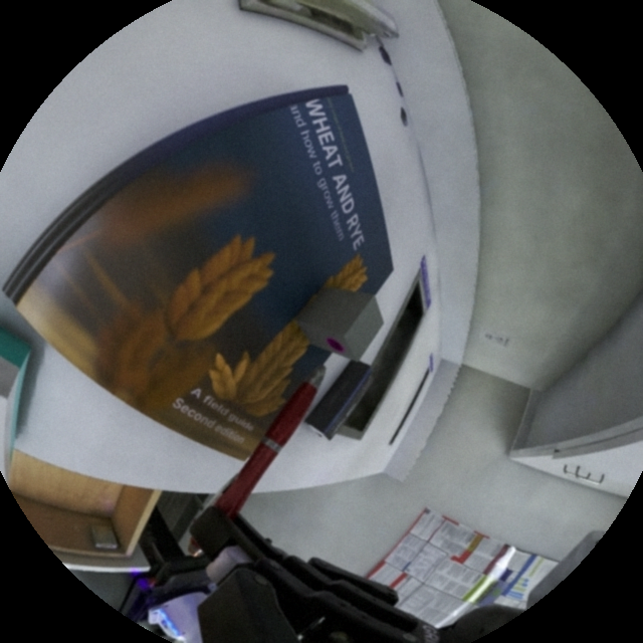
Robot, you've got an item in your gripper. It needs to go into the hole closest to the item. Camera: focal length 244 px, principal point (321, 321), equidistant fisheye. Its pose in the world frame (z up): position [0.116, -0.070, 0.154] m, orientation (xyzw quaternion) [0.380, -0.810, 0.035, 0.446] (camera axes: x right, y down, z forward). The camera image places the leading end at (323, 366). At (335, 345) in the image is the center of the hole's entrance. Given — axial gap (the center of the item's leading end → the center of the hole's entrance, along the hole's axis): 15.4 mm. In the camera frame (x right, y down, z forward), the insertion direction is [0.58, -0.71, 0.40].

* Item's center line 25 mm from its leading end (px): (301, 400)
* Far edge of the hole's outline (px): (333, 347)
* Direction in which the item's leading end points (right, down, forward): [0.50, -0.68, 0.54]
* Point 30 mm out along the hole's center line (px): (306, 383)
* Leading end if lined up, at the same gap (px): (320, 364)
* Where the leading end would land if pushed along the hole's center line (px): (338, 347)
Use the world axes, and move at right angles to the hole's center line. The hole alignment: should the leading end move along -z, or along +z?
-z
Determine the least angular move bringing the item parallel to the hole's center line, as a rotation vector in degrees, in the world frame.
[-8, 0, 5]
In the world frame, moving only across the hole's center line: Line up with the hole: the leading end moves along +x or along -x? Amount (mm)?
1.2 mm +x
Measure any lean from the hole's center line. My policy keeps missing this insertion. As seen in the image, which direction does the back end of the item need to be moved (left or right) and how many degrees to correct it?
Left, 4 degrees
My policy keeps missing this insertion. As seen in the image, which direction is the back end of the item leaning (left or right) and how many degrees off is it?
Right, 4 degrees
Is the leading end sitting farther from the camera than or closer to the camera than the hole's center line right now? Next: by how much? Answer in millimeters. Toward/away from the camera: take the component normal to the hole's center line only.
0.0 mm
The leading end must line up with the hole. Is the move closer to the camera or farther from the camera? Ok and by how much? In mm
0.0 mm
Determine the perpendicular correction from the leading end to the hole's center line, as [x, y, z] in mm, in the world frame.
[1.2, 0.0, -1.8]
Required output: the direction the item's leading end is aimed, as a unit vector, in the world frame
[-0.09, -0.99, -0.14]
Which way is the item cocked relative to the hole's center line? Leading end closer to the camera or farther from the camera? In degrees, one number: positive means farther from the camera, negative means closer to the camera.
9
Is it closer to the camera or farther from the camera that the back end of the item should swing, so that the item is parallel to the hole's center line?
Farther
